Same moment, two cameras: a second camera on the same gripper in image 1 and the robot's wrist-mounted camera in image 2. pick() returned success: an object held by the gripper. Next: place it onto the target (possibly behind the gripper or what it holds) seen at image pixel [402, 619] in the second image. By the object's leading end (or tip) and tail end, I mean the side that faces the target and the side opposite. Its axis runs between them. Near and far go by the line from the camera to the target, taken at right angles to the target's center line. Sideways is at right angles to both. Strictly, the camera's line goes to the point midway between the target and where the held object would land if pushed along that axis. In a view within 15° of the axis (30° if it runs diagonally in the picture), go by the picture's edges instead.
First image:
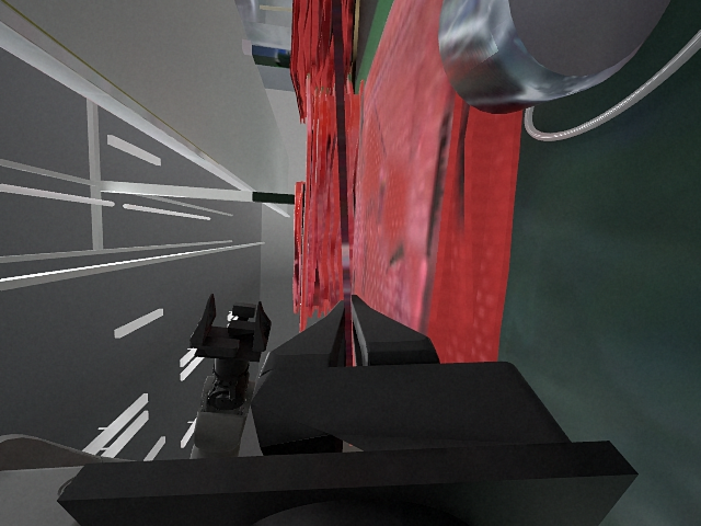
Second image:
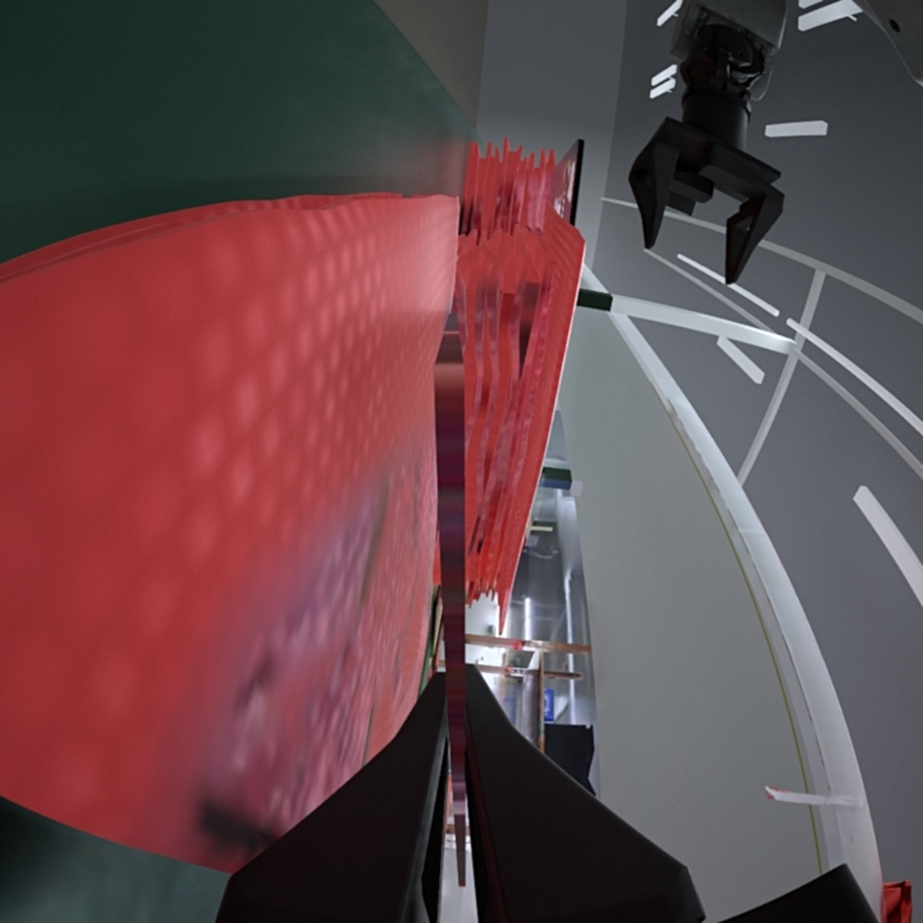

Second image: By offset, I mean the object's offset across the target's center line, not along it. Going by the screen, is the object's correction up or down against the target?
The correction is up on the screen.
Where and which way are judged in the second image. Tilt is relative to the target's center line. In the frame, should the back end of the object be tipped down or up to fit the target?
down
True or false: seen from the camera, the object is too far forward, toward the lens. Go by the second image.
False
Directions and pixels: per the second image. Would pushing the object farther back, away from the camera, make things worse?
Yes
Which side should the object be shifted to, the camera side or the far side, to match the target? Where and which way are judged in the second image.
The camera side, 8.6 mm.
